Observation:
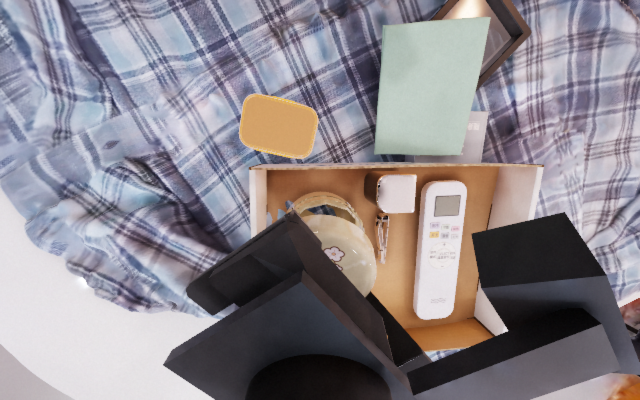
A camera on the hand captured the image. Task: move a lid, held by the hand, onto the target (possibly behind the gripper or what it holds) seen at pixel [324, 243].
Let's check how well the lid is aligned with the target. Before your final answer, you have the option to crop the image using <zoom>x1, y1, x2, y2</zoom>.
<zoom>230, 150, 400, 320</zoom>
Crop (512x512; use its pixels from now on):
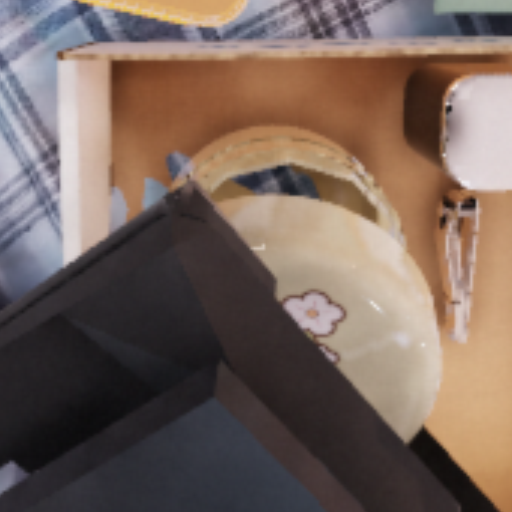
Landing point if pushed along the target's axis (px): [273, 293]
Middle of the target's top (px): [284, 282]
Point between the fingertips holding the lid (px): [276, 303]

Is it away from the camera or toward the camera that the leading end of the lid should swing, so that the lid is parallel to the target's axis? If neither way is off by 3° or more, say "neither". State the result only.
Away
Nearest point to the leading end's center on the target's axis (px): [293, 312]
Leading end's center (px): [280, 325]
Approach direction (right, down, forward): [-0.09, -0.22, 0.97]

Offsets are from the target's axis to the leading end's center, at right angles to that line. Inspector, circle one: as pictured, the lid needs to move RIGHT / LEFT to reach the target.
Right

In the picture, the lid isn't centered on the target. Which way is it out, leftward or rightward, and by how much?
Leftward, 3.7 mm

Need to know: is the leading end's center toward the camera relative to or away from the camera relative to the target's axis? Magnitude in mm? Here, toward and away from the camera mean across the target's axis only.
Away, 2.6 mm
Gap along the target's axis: 18.9 mm
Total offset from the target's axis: 4.5 mm
